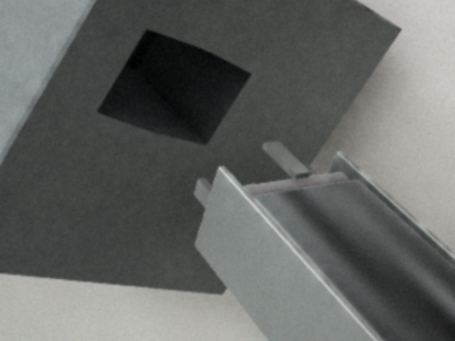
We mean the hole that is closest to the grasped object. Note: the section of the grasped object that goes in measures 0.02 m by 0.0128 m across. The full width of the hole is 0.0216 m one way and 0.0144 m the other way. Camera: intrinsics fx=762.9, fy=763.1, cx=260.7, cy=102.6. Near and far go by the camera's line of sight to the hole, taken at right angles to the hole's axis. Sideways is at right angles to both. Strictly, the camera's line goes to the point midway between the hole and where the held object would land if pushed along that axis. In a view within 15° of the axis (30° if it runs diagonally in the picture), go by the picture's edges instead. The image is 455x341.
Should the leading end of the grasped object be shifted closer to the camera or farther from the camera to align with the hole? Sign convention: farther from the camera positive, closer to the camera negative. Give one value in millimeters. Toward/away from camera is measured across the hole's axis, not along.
-3.4

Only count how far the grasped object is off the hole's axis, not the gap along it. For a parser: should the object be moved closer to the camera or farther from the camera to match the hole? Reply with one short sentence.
It should be moved closer to the camera.

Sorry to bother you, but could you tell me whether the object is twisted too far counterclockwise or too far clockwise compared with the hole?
Counterclockwise

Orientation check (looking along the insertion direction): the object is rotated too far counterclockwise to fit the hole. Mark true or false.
True
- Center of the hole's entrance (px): [178, 91]
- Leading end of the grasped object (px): [253, 178]
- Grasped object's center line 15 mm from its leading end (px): [321, 250]
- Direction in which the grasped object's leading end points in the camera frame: [-0.55, -0.51, 0.66]
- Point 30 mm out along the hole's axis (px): [300, 218]
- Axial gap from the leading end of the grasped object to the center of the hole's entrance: 18.1 mm
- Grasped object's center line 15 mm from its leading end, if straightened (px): [322, 250]
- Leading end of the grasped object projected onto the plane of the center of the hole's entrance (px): [186, 107]
